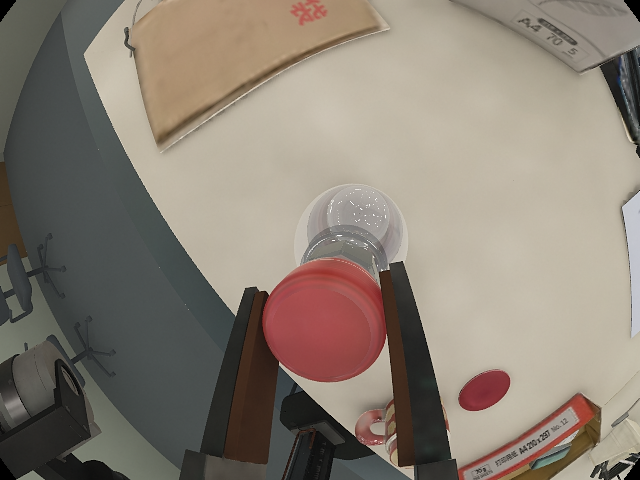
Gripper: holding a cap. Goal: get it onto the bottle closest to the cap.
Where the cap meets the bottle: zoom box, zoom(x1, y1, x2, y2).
zoom(270, 190, 460, 380)
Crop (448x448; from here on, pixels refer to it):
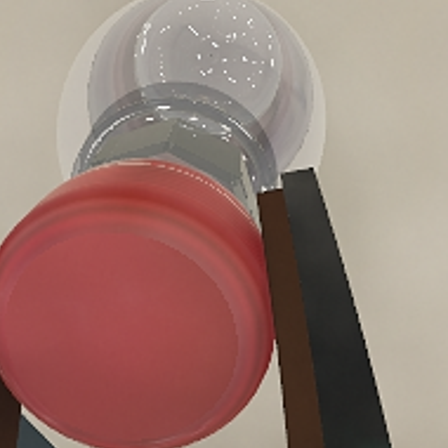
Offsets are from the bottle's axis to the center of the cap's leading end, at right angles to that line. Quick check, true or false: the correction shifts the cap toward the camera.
True
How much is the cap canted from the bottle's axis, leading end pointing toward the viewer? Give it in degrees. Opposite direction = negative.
-5
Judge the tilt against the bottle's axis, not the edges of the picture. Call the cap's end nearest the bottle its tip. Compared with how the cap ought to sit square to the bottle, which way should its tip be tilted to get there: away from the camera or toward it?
Toward it
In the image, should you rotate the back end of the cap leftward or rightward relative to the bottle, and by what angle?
Rightward, 2°
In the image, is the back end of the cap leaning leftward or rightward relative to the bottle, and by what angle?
Leftward, 2°
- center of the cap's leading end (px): (145, 280)
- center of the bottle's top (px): (160, 241)
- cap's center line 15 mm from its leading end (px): (123, 331)
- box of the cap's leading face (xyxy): [26, 157, 270, 386]
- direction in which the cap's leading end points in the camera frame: [0.19, -0.12, 0.97]
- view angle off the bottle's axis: 24°
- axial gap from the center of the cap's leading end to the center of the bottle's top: 4 mm
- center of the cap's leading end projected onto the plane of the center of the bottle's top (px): (148, 267)
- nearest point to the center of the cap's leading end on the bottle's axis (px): (156, 253)
